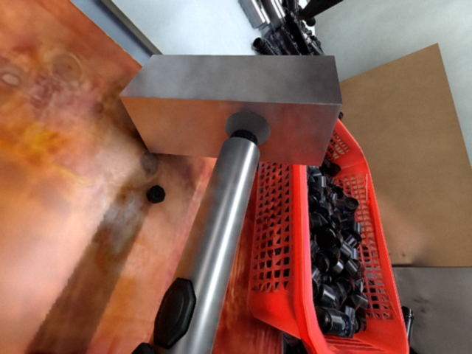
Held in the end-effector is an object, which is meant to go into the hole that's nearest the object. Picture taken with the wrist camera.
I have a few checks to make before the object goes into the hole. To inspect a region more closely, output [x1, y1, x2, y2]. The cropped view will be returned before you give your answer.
[140, 40, 340, 240]
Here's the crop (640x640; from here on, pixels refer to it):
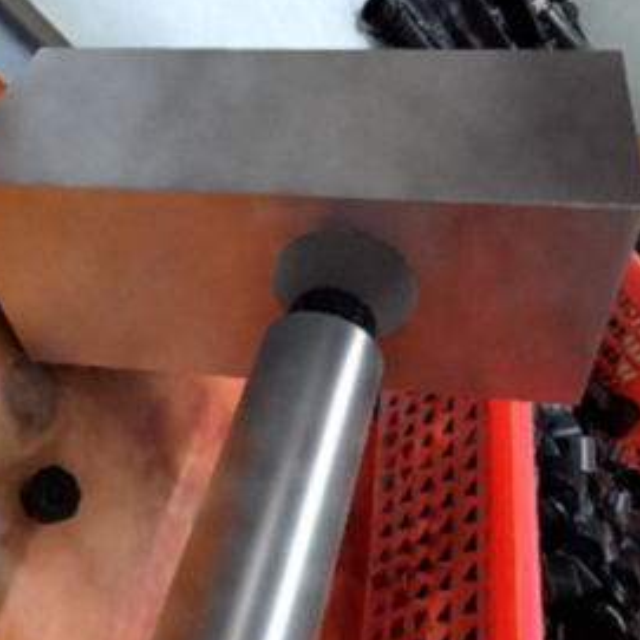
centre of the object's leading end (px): [334, 315]
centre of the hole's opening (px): [343, 289]
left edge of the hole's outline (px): [271, 273]
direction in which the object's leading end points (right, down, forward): [0.24, -0.81, 0.53]
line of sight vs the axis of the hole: 42 degrees
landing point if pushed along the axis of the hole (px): [336, 306]
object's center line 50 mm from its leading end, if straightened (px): [290, 512]

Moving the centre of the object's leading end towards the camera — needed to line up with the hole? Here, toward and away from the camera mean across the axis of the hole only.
yes

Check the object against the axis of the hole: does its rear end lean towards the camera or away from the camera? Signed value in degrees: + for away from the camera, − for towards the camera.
4

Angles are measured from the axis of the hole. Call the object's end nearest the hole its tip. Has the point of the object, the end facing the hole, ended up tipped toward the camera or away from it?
Toward the camera

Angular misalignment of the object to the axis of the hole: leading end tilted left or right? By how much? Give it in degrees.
right, 4 degrees

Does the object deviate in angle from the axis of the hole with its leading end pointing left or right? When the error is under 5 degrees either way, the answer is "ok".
ok
